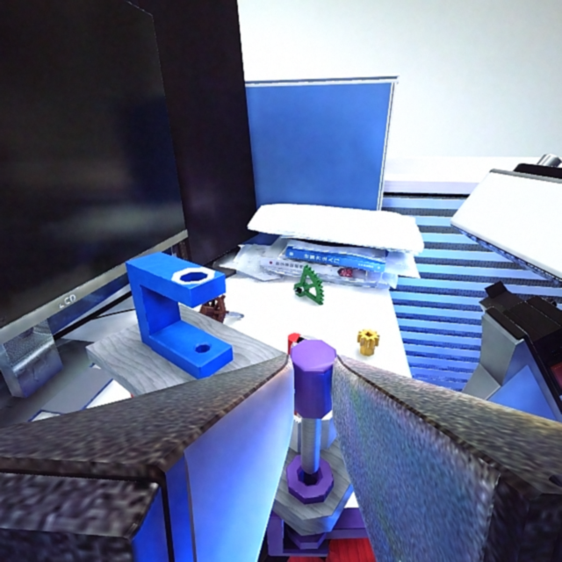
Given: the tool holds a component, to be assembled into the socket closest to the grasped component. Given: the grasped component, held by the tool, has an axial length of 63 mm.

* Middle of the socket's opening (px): (309, 473)
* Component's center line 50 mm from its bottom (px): (312, 383)
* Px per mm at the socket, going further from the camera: 2.4
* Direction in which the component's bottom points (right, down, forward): [0.03, 0.85, 0.53]
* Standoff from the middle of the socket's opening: 2 mm
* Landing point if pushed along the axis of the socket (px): (309, 472)
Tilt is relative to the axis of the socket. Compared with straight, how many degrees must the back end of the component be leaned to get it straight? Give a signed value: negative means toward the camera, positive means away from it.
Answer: +7.8°
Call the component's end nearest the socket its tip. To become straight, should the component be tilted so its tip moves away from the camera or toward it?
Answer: It should be tilted so its tip moves toward the camera.
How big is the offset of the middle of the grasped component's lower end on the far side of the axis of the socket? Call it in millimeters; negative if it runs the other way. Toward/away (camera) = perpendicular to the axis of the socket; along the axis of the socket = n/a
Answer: 1
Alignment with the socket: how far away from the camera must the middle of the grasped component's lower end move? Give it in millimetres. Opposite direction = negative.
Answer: -1
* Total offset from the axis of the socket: 1 mm
